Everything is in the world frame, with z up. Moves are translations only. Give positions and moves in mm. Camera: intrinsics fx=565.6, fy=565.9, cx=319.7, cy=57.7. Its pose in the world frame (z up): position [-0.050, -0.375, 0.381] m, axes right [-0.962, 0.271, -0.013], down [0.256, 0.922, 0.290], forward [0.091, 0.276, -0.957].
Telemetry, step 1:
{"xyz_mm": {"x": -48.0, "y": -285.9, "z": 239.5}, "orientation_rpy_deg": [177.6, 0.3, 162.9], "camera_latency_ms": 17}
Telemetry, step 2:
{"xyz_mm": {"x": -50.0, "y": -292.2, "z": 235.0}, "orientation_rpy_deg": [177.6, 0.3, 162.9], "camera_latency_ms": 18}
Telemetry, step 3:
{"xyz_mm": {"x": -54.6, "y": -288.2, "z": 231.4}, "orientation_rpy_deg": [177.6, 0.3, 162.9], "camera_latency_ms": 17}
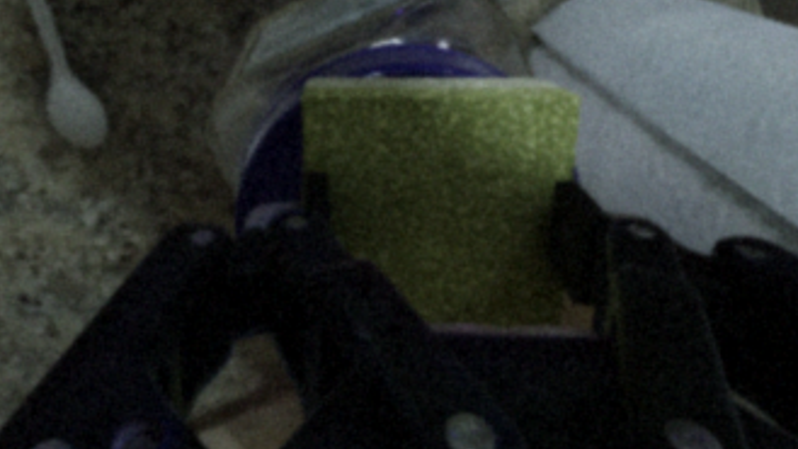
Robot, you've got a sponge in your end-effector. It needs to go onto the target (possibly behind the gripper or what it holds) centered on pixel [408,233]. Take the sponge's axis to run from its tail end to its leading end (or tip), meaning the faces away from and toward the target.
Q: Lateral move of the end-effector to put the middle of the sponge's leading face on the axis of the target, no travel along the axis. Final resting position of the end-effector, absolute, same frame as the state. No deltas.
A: {"x": -53.5, "y": -289.1, "z": 231.4}

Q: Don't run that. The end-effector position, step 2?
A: {"x": -50.0, "y": -292.2, "z": 235.0}
